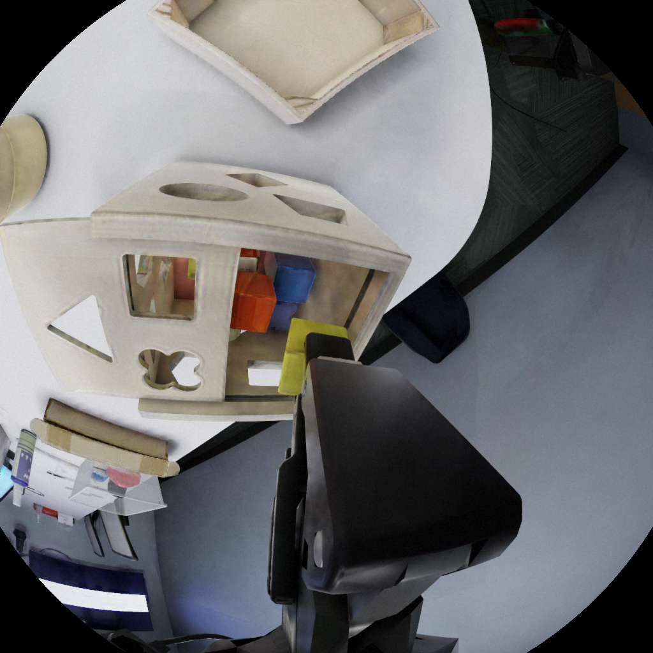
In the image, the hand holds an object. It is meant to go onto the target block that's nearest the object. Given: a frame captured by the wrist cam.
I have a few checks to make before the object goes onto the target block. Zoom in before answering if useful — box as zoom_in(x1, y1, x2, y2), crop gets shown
zoom_in(230, 230, 390, 390)
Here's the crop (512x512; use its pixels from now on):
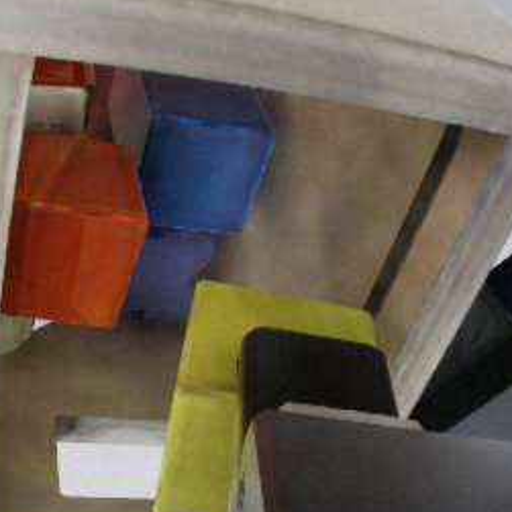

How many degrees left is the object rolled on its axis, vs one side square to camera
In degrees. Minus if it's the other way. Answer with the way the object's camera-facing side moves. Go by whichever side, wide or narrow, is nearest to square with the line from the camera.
-9

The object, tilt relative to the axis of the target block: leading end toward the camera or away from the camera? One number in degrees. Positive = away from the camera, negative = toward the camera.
11

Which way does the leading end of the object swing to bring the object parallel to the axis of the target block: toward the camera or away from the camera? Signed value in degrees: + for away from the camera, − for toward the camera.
-11

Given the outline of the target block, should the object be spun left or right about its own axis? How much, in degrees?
right, 5°

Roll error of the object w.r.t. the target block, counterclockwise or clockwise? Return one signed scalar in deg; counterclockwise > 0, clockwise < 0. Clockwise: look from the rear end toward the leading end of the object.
5

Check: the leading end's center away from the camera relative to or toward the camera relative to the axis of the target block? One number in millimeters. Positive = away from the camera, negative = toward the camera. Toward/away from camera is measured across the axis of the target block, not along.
-1.0

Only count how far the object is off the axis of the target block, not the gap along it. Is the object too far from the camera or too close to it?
Too close to the camera, by 1.0 mm.

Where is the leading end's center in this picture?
(267, 361)

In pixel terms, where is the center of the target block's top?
(200, 180)

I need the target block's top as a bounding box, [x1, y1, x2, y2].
[124, 115, 280, 237]

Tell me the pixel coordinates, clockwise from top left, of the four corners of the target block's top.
(153, 115), (280, 135), (242, 237), (124, 224)

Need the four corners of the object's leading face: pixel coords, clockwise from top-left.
(197, 275), (373, 310), (328, 436), (172, 408)

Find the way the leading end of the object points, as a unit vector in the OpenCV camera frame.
[0.00, -0.58, 0.81]

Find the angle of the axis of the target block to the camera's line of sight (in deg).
35°

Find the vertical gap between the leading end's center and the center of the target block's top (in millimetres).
59.7 mm

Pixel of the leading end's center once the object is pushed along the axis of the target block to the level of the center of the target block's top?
(207, 174)

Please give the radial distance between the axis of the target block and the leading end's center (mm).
2.0 mm
